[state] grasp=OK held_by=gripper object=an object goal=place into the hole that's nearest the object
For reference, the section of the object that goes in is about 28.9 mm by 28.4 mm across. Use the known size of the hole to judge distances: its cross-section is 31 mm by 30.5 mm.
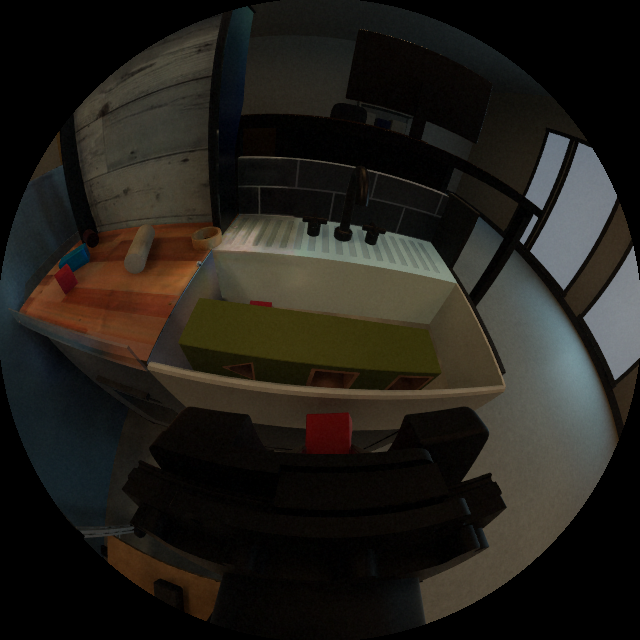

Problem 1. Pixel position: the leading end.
(330, 417)
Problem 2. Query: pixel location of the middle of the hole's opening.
(330, 381)
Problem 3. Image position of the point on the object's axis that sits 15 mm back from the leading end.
(330, 437)
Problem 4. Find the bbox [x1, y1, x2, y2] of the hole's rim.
[309, 370, 355, 389]
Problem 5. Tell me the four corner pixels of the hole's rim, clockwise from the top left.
(315, 370), (355, 374), (344, 389), (309, 386)
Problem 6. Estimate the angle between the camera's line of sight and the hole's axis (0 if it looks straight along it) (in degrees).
64.6
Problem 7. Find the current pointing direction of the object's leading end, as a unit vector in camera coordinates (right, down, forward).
[0.02, -0.80, 0.60]
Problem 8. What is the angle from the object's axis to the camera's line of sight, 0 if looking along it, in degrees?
78.3
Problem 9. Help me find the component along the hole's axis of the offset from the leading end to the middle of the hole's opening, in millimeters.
32.5
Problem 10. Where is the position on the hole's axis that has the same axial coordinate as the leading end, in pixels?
(331, 419)
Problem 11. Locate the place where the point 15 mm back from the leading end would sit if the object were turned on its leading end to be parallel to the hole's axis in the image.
(330, 436)
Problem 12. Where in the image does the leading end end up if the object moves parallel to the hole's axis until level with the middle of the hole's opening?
(330, 377)
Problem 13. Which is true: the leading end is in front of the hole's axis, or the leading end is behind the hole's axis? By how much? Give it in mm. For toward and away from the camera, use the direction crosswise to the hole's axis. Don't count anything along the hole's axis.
6.8 mm in front
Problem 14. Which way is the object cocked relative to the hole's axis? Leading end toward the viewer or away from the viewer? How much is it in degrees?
4.5° toward
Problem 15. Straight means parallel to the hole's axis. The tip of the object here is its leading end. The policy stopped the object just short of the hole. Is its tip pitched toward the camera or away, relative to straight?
Its tip is pitched toward the camera.
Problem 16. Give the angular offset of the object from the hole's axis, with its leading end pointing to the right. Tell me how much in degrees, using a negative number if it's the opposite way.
0.3
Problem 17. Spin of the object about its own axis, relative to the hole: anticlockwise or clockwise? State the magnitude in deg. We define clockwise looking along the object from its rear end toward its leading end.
22.6° anticlockwise
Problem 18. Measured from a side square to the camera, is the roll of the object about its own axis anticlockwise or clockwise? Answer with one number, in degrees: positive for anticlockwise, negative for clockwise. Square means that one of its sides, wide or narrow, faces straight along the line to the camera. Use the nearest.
9.4
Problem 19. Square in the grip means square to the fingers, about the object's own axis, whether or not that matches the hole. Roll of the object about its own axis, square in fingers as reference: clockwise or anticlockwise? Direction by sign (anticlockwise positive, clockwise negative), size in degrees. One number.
9.7
